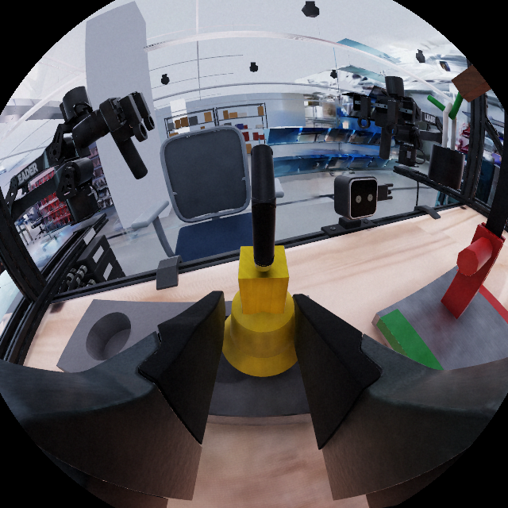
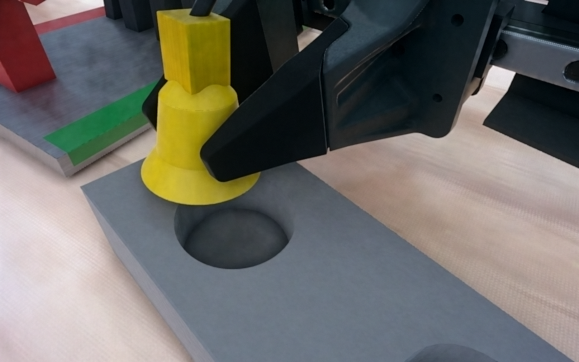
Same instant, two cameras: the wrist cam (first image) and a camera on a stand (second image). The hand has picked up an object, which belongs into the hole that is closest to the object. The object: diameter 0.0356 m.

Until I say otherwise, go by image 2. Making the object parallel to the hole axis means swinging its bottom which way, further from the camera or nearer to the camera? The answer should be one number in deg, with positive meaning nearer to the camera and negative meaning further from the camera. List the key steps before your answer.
Bottom at [203, 166]
30 mm back along its center line: [197, 70]
If it were straight, that would be at [192, 76]
The difference has a component of 6.8 px further from the camera
At about 1.94 px/mm, that's 6.8 / 1.94 = 3.5 mm
Its top leans asin(3.5 / 30) = 7° that way, so its bottom points nearer to the camera
Final answer: -7
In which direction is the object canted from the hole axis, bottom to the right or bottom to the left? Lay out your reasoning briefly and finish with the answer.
Bottom at [203, 166]
30 mm back along its center line: [197, 70]
If it were straight, that would be at [192, 76]
The difference has a component of 5.1 px to the right
At about 4.13 px/mm, that's 5.1 / 4.13 = 1.2 mm
Its top leans asin(1.2 / 30) = 2° that way, so its bottom points to the left
Final answer: Left
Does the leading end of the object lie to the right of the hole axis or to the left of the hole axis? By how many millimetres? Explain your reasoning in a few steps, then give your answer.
Bottom at [203, 166], hole at [236, 215]
Gap along the axis ≈ 8.9 mm
Pushed straight in, it lands at [205, 185]
Its miss has a component of 28.3 px to the left
Scale that way ≈ 3.21 px/mm
Offset = 28.3 / 3.21 = 8.8 mm
Final answer: 8.8 mm left
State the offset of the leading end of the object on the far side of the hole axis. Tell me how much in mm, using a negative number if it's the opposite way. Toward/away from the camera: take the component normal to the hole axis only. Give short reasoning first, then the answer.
Image 2: bottom at [203, 166], hole at [236, 215]
Image 1: bottom at [262, 336], hole at [228, 346]
Let g be the gap along the axis, d the offset away from image 2's camera, and s the offset to the right in image 2
s ≈ -8.8 mm
In image 2 it looks 15.7 mm out along the axis: 0.63 g + 0.78 d + 0.05 s = 15.7
In image 1 it looks -1.6 mm out along the axis: 0.52 g - 0.73 d - 0.44 s = -1.6
Solving: g = 8.7 mm, d = 13.7 mm
Final answer: +13.7
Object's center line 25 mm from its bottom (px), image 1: [262, 302]
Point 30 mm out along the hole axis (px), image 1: [211, 305]
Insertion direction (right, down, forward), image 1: [0.11, 0.81, 0.57]
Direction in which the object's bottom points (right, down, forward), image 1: [0.03, 0.76, 0.65]
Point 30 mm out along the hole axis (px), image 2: [234, 137]
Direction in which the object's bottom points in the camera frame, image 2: [-0.11, 0.78, 0.61]
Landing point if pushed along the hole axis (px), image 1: [264, 345]
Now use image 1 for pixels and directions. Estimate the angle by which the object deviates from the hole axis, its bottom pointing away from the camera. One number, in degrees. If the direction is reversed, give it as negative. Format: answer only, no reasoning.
+7
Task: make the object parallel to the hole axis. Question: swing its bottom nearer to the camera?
Yes
